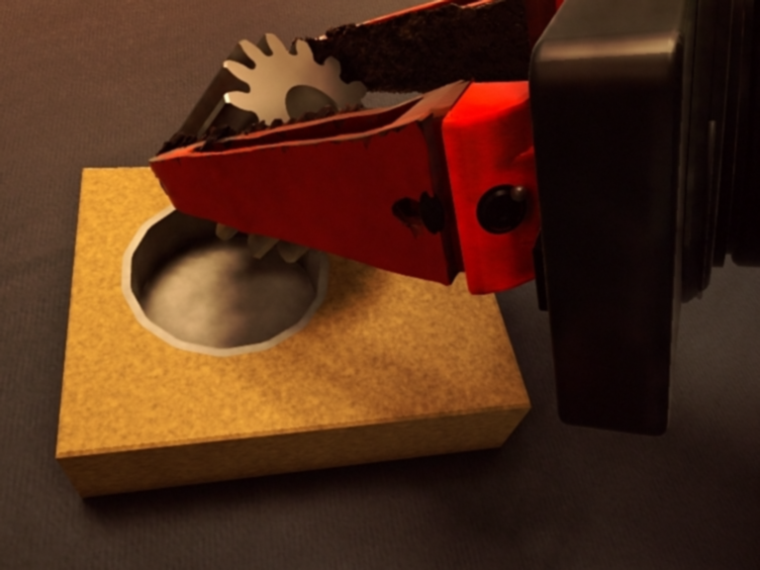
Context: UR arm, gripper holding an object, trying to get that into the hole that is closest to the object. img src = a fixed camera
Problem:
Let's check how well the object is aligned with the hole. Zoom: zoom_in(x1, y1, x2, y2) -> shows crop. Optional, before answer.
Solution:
zoom_in(0, 20, 450, 470)
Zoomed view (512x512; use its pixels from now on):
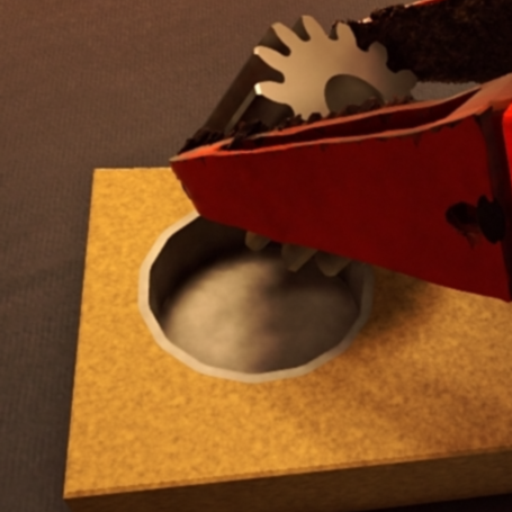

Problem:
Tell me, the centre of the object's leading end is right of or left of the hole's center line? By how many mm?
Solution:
7.5 mm right

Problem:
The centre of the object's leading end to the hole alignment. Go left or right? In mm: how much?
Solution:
7.5 mm left

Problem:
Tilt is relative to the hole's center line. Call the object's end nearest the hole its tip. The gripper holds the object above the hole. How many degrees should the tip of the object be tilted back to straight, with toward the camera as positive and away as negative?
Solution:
+6°

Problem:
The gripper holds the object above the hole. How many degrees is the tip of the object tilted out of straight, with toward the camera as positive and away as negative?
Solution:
-6°

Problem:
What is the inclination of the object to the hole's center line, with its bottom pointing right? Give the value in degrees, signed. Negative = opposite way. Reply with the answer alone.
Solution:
-27

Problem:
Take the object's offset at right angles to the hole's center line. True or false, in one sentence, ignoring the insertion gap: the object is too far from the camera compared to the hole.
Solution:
True, it is too far from the camera.

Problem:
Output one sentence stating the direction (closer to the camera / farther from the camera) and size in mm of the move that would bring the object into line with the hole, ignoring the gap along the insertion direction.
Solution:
Move it 14.7 mm closer to the camera.

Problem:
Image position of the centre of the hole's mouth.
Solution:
(259, 281)

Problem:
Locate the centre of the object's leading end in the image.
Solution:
(295, 184)

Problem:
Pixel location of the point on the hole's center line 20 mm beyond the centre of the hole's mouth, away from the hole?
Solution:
(256, 216)

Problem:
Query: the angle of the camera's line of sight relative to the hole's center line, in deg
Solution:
37

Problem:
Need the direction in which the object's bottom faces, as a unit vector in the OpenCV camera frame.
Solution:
[-0.60, 0.43, 0.67]

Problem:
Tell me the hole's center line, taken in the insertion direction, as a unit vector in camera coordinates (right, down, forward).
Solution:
[-0.15, 0.58, 0.80]

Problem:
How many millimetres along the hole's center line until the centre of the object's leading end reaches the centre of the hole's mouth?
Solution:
13.2 mm

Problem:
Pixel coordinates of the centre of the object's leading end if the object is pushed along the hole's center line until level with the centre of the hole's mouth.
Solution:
(295, 226)
